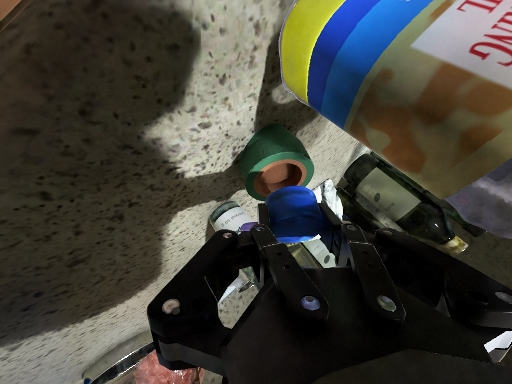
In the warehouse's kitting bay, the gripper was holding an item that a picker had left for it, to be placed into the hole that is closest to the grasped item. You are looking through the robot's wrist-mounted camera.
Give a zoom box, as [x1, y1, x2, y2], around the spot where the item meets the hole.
[220, 140, 350, 270]
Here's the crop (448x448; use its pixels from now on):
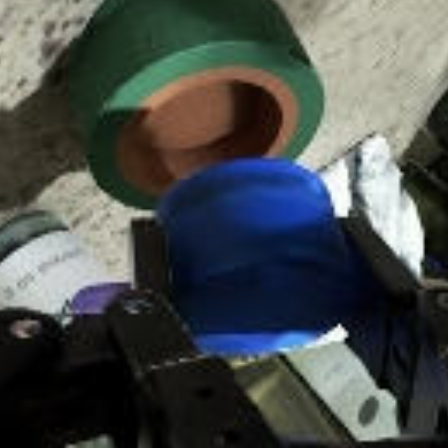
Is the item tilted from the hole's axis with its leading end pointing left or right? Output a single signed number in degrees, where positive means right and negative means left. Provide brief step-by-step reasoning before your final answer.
Leading end at x=240, y=212
20 mm back along its center line: x=254, y=287
If it were straight, that would be at x=268, y=285
The difference has a component of 13.0 px left
At about 4.64 px/mm, that's 13.0 / 4.64 = 2.8 mm
Its back end leans asin(2.8 / 20) = 8° that way, so its leading end points right
Answer: 8
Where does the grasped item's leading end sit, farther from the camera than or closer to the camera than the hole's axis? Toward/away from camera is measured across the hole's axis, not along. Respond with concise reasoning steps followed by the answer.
Leading end at x=240, y=212, hole at x=207, y=138
Gap along the axis ≈ 33.2 mm
Pushed straight in, it lands at x=201, y=112
Its miss has a component of 26.2 px closer to the camera
Scale that way ≈ 2.4 px/mm
Offset = 26.2 / 2.4 = 10.9 mm
Answer: closer
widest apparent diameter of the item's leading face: 179 px
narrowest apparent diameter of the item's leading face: 101 px
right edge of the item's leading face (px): x=330, y=190
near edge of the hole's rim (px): x=187, y=88
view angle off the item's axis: 56°
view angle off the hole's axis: 51°
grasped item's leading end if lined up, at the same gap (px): x=244, y=236
